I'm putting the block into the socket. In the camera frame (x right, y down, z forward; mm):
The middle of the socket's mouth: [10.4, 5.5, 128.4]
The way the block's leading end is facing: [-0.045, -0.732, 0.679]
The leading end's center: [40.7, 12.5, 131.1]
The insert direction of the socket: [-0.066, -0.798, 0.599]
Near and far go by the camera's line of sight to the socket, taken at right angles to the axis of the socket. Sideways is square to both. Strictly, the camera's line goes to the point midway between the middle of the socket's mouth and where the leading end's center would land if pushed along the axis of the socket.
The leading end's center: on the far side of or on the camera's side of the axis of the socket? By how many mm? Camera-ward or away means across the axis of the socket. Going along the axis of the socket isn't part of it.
14 mm to the far side
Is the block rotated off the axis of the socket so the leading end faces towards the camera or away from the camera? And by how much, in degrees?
6° away
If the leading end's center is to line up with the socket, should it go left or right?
left
